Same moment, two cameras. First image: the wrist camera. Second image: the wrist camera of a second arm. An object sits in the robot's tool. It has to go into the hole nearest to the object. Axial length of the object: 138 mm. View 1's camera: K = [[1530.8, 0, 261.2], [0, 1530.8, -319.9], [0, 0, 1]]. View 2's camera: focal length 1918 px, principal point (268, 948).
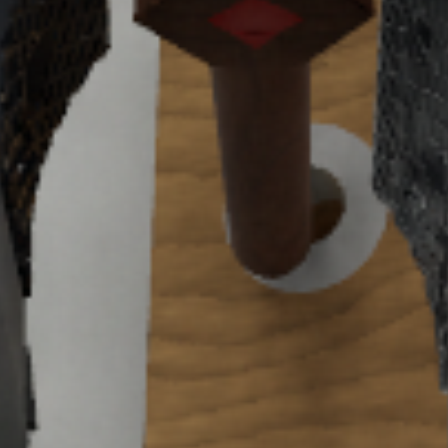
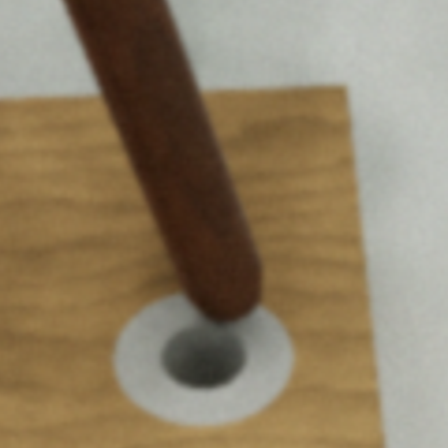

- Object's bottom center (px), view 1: (271, 247)
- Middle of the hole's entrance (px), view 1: (305, 205)
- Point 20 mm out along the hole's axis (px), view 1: (264, 147)
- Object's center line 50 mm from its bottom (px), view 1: (261, 82)
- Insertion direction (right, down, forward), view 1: [0.29, 0.62, 0.73]
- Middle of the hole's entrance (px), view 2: (203, 357)
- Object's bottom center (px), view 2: (231, 299)
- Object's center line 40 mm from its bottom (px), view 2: (134, 49)
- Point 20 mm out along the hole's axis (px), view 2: (198, 239)
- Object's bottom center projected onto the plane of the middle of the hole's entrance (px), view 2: (231, 318)
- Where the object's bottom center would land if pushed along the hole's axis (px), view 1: (278, 256)
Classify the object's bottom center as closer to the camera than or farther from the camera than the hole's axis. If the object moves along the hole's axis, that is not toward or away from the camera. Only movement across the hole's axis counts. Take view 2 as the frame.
Farther
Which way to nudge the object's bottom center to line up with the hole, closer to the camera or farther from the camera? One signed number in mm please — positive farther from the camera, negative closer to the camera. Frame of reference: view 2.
-6.7
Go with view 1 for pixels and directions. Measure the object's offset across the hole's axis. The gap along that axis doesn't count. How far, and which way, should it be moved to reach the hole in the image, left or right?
4.0 mm right
